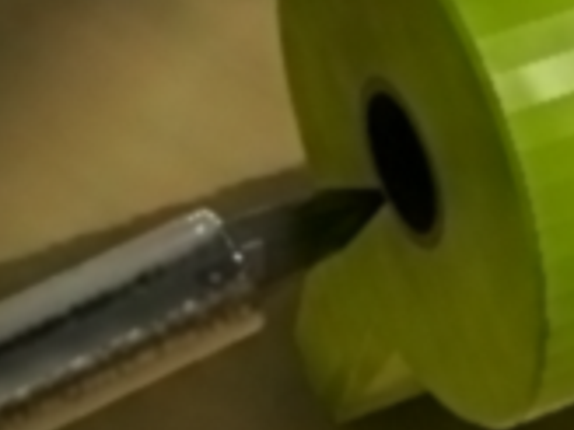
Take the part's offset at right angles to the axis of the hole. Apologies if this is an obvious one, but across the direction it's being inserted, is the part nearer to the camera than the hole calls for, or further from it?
further

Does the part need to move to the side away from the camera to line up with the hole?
No

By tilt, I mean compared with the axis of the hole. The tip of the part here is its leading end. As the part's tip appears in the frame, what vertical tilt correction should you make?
Tip tilted down

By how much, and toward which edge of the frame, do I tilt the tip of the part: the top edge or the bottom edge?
7° toward the bottom edge

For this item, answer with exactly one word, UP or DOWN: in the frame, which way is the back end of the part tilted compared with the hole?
DOWN

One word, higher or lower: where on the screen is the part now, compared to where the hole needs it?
lower

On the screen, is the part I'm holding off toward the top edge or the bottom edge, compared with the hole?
bottom

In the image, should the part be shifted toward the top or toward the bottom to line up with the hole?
Toward the top

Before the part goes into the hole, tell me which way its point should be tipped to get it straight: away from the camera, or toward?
Away

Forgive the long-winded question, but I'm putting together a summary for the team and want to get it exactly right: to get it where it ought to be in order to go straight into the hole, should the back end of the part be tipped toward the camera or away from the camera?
Toward
